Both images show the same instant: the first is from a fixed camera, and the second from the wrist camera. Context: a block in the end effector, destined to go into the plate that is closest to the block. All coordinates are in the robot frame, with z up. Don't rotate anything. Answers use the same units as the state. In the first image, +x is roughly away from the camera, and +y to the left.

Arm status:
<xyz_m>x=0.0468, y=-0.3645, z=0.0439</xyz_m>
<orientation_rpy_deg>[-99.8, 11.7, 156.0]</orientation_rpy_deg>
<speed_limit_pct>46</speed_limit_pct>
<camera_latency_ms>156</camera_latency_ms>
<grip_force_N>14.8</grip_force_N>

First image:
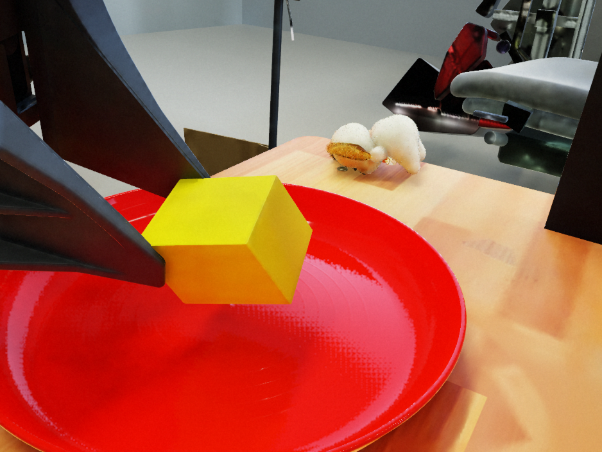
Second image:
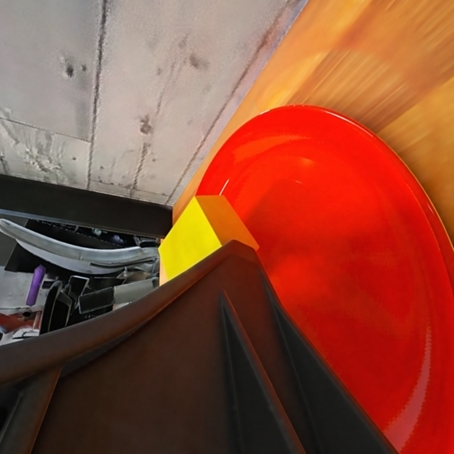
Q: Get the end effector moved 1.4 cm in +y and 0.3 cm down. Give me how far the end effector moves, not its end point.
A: x=0.0000, y=0.0140, z=-0.0030

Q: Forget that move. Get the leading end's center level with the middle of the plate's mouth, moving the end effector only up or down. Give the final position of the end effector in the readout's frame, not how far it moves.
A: x=0.0468, y=-0.3645, z=0.0334
